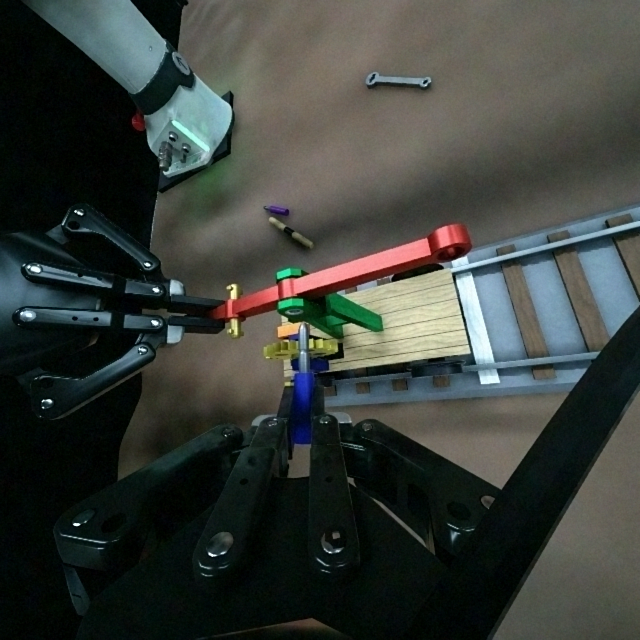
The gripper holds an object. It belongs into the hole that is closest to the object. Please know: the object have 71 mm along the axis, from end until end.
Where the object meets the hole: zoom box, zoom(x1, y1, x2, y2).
zoom(250, 290, 350, 390)
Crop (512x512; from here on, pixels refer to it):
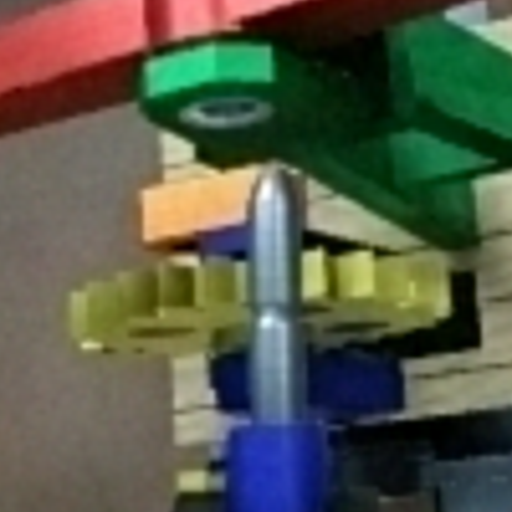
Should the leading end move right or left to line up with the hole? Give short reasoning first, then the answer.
Leading end at (273, 176), hole at (226, 112)
Gap along the axis ≈ 8.2 mm
Pushed straight in, it lands at (268, 115)
Its miss has a component of 41.9 px right
Scale that way ≈ 7.8 px/mm
Offset = 41.9 / 7.8 = 5.4 mm
Final answer: Left
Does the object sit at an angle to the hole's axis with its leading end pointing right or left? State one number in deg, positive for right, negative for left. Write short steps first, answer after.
Leading end at (273, 176)
30 mm back along its center line: (277, 414)
If it were straight, that would be at (290, 413)
The difference has a component of 12.9 px left
At about 8.2 px/mm, that's 12.9 / 8.2 = 1.6 mm
Its rear end leans asin(1.6 / 30) = 3° that way, so its leading end points right
Final answer: 3
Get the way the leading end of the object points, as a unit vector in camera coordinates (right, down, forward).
[-0.03, -0.97, 0.25]
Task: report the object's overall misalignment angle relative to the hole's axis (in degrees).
3 deg
